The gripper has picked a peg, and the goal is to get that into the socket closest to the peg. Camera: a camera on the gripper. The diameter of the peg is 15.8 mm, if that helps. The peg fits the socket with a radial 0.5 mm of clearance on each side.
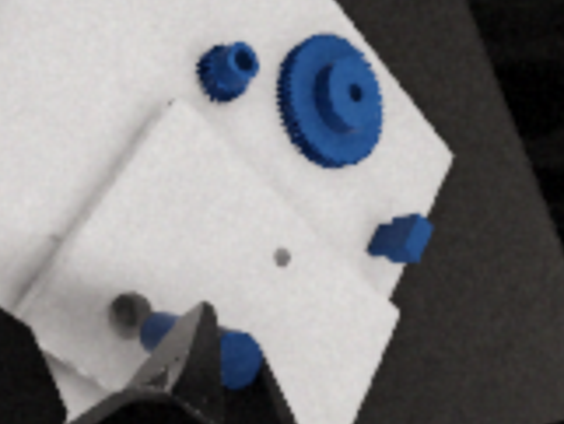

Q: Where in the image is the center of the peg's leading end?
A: (160, 334)
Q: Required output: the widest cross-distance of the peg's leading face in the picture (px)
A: 47 px
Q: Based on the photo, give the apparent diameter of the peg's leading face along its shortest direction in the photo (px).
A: 42 px
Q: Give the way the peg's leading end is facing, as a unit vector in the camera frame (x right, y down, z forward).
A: [-0.51, -0.07, 0.86]
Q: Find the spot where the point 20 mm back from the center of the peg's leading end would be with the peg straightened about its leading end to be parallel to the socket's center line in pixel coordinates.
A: (189, 336)
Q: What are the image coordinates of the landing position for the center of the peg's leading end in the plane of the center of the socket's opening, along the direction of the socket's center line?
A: (144, 332)
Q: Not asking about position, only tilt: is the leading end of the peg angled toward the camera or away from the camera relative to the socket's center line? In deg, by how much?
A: away, 2 degrees
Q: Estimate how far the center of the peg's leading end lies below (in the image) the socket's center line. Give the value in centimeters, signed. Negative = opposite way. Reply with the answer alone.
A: +0.58
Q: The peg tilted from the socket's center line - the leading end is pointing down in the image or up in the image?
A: up
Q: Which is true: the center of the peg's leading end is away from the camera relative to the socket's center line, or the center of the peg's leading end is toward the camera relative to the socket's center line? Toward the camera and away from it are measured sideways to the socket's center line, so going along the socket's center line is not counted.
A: away
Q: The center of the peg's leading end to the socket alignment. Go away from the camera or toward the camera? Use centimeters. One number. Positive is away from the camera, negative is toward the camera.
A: -0.54
